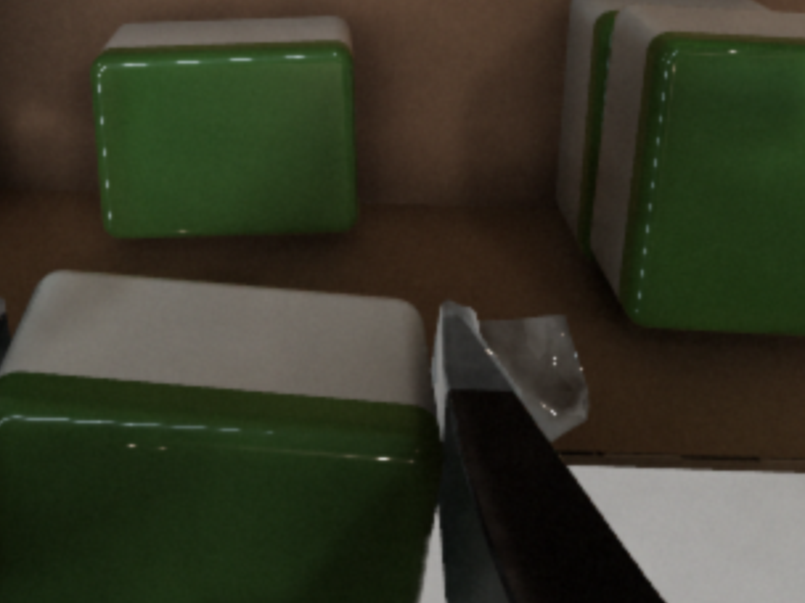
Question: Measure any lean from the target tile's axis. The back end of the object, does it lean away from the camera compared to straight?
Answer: Yes
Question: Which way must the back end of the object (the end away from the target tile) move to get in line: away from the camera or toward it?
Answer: Toward it
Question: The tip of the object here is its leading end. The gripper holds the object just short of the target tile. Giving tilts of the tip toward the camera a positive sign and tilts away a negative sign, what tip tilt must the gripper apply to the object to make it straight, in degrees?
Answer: -6.4°
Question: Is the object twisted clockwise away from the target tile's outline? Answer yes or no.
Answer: Yes
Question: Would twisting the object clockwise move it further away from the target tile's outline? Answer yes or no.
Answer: Yes
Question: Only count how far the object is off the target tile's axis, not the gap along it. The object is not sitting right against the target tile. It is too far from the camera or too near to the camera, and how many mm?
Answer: Too far from the camera, by 9 mm.
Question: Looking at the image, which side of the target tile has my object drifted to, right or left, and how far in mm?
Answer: Right, 6 mm
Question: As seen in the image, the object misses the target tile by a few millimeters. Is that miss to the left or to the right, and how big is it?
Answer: To the right, 6 mm
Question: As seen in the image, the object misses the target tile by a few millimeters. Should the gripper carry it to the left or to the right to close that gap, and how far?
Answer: To the left, 6 mm
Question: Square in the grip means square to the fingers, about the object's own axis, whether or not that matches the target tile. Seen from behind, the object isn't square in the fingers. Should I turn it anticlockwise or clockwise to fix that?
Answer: anticlockwise
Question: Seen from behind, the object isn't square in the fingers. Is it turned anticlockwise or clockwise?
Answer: clockwise
